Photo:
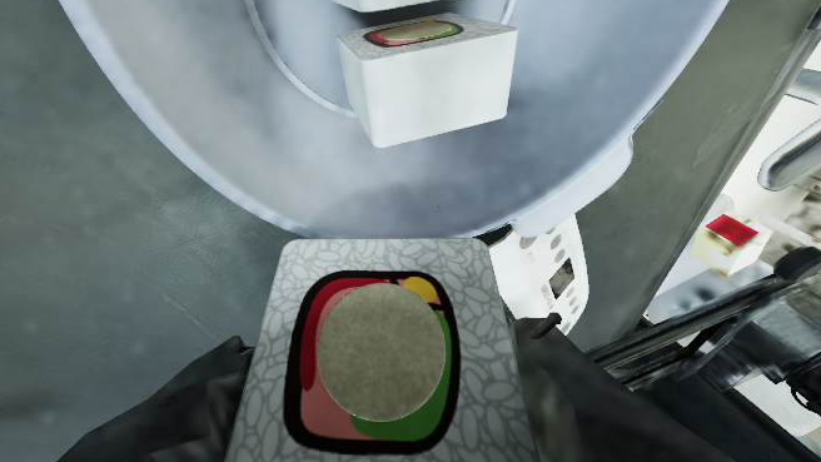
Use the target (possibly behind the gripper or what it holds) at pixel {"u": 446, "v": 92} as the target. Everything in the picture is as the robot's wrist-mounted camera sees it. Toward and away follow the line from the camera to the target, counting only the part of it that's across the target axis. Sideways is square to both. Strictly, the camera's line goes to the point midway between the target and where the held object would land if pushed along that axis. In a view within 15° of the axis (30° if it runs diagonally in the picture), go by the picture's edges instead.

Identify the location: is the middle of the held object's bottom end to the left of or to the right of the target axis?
left
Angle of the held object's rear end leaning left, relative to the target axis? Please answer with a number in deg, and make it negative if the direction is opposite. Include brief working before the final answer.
Leading end at (383, 178)
30 mm back along its center line: (379, 312)
If it were straight, that would be at (441, 286)
The difference has a component of 66.1 px left
At about 6.21 px/mm, that's 66.1 / 6.21 = 10.6 mm
Its rear end leans asin(10.6 / 30) = 21° that way, so its leading end points right
So: 21
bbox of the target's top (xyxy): [367, 27, 521, 150]
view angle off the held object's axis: 45 deg
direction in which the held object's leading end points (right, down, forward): [0.03, -0.74, 0.67]
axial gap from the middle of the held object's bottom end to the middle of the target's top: 10.6 mm
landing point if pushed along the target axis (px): (371, 156)
